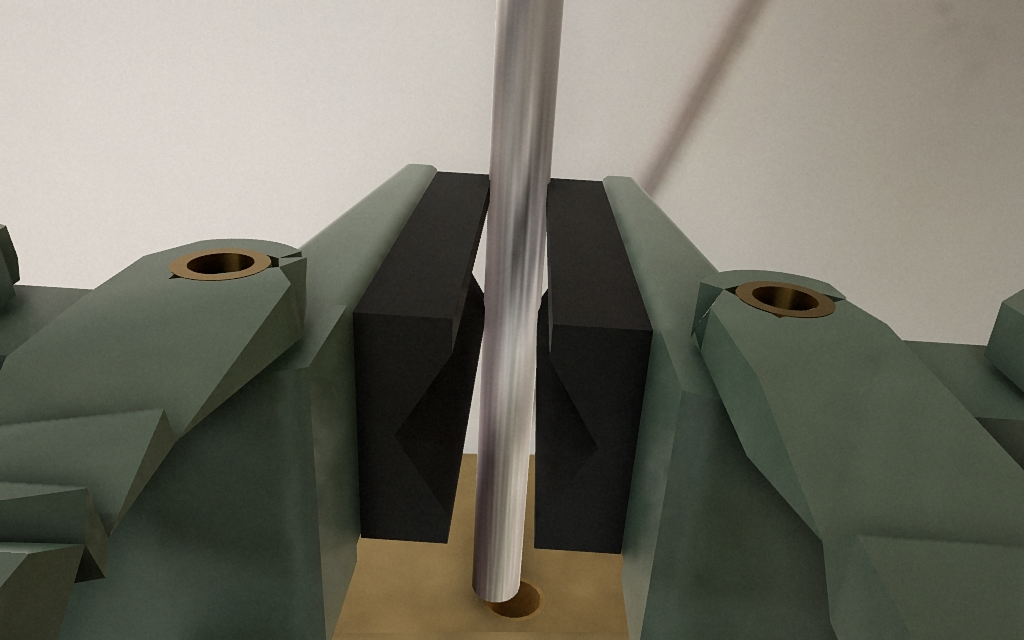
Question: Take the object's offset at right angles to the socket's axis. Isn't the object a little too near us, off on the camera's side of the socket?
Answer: No

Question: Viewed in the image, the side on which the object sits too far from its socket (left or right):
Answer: Left

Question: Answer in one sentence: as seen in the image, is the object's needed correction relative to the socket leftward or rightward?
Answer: Its needed correction is rightward.

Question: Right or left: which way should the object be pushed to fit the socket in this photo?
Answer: It should be pushed to the right.

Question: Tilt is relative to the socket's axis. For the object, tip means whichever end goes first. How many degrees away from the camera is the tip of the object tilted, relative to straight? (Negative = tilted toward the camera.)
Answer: 5°

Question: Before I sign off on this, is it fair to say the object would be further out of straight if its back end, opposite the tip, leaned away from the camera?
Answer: No

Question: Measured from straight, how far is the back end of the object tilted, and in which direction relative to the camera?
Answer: 5°, toward the camera
